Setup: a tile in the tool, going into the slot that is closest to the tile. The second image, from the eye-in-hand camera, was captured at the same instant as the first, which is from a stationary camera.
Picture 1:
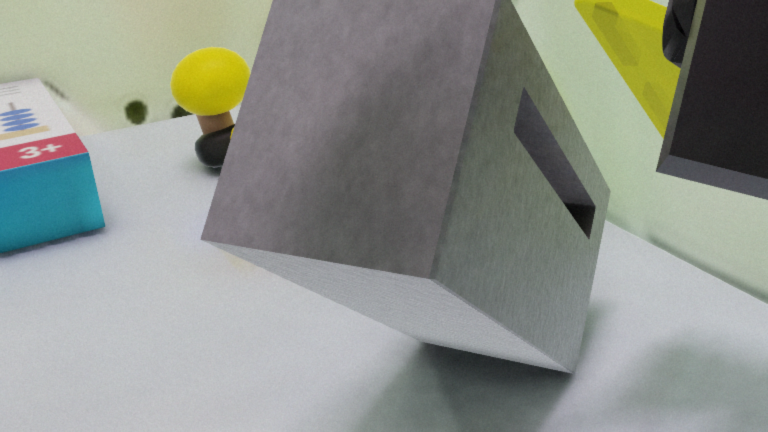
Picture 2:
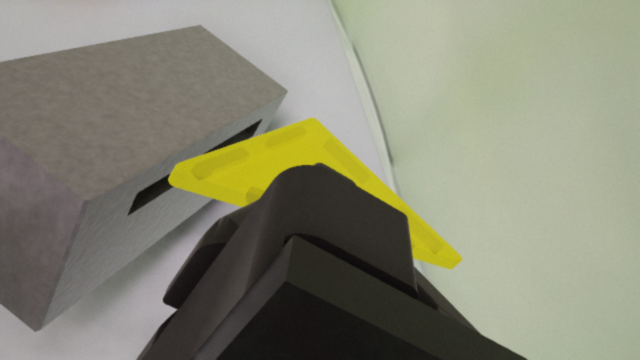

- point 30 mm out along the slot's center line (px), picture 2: x=276, y=212
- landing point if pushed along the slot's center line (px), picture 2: x=219, y=115
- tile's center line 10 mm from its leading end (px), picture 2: x=276, y=164
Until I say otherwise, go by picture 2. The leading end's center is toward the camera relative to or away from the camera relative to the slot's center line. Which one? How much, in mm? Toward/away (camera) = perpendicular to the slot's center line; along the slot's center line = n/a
toward, 19.0 mm
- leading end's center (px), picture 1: x=630, y=76
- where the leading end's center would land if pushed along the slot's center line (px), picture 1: x=572, y=74
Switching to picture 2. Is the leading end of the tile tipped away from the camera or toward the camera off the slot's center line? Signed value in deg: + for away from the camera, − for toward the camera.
+6
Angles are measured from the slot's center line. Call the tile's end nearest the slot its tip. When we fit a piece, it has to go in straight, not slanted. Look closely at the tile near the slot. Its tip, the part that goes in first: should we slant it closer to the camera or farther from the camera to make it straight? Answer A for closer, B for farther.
A
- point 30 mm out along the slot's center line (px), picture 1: x=698, y=189
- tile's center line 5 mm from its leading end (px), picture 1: x=653, y=77
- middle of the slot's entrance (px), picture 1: x=561, y=175
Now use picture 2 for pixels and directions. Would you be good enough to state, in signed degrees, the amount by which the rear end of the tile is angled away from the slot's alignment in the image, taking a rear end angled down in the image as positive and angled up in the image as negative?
+7°
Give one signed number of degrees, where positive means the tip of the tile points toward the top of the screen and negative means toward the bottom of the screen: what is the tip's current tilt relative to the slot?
7
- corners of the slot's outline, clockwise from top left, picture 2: x=137, y=193, x=263, y=118, x=252, y=136, x=126, y=216
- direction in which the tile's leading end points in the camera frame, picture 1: [-0.80, -0.12, 0.59]
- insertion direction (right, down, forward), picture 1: [-0.88, -0.12, 0.45]
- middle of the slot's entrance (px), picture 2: x=207, y=158
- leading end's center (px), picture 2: x=253, y=141
